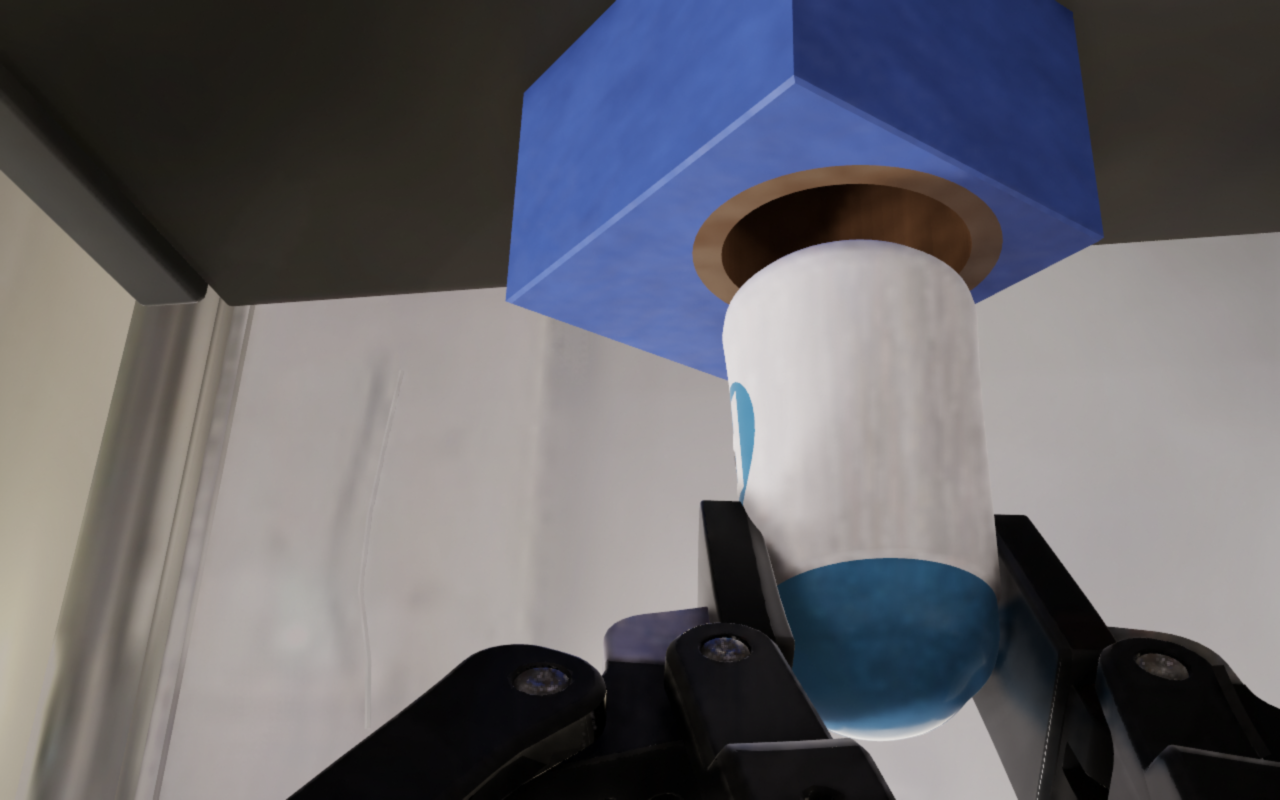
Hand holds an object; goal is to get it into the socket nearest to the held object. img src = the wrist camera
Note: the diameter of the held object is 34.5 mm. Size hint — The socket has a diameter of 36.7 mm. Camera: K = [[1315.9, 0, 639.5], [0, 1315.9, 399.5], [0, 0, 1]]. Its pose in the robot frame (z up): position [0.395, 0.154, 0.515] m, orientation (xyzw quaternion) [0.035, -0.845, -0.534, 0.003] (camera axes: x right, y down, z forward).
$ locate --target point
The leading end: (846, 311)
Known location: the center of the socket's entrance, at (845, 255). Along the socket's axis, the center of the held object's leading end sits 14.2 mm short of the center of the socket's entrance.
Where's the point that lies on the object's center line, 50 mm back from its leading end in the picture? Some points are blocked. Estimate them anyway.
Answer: (878, 646)

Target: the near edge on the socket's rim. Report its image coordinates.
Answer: (842, 184)

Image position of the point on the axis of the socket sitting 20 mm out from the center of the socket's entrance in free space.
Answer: (849, 375)

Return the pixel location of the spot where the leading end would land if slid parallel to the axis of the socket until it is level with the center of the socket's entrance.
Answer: (843, 225)

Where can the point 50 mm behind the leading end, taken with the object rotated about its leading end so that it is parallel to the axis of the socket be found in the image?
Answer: (860, 668)

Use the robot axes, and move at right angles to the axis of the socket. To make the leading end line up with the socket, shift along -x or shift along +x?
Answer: -x

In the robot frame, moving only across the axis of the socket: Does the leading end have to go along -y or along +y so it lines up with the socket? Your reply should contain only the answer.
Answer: +y

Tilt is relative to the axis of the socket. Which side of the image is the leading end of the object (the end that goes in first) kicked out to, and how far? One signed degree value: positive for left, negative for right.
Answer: 2°

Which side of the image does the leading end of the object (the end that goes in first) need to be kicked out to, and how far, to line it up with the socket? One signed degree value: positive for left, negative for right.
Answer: -2°

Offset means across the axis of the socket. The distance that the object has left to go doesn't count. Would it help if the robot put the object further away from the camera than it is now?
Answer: Yes

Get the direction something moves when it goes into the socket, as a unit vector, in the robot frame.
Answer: [0.00, 0.00, -1.00]

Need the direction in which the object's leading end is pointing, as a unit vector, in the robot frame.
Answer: [0.01, 0.16, -0.99]

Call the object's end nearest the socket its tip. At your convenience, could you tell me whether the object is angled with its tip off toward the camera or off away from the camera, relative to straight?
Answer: Away

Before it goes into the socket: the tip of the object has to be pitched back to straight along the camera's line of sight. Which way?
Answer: Toward the lens

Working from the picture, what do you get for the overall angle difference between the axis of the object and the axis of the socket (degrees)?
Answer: 9°
